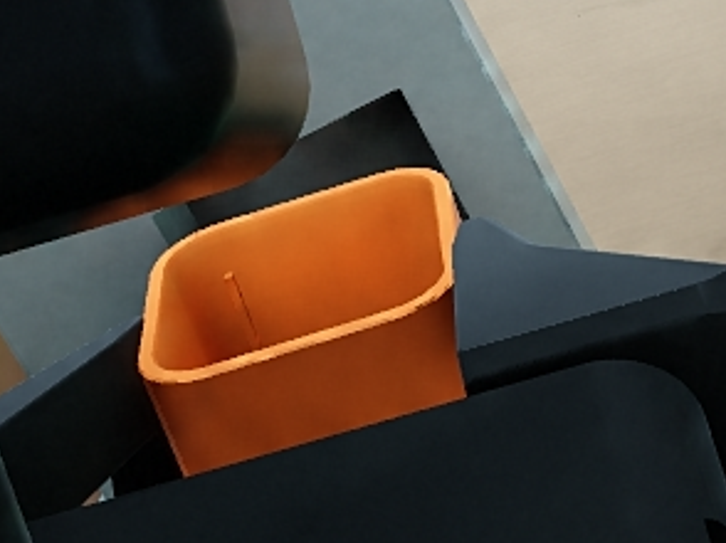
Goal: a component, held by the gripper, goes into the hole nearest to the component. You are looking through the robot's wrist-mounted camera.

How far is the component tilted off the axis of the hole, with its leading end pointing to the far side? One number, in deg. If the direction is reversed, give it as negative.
-4.7
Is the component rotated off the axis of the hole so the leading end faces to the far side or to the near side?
near side
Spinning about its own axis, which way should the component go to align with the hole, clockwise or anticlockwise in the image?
It should go anticlockwise.
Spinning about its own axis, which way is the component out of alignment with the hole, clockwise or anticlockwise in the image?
It's out clockwise.
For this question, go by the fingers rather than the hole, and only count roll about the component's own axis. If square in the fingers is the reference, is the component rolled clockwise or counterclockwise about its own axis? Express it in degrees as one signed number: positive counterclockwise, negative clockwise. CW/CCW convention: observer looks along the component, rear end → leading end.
0.5
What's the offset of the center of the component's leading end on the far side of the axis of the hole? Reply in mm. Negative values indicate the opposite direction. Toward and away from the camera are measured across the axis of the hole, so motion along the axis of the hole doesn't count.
-2.1
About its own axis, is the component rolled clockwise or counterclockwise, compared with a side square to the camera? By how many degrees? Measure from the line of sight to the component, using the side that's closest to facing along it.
counterclockwise, 15.8 deg
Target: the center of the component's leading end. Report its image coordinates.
[349, 336]
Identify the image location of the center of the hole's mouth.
[347, 279]
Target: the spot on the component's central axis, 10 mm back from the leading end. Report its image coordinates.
[351, 382]
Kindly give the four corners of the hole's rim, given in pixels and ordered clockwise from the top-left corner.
[150, 215], [399, 87], [538, 341], [297, 461]
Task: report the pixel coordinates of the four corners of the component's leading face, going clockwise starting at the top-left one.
[180, 233], [416, 160], [510, 435], [287, 503]
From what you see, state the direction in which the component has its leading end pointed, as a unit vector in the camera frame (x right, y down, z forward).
[-0.06, -0.34, 0.94]
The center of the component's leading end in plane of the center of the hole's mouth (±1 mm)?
no
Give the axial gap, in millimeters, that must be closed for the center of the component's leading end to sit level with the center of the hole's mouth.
22.1 mm
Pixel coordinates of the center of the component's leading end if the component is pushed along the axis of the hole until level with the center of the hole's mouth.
[346, 262]
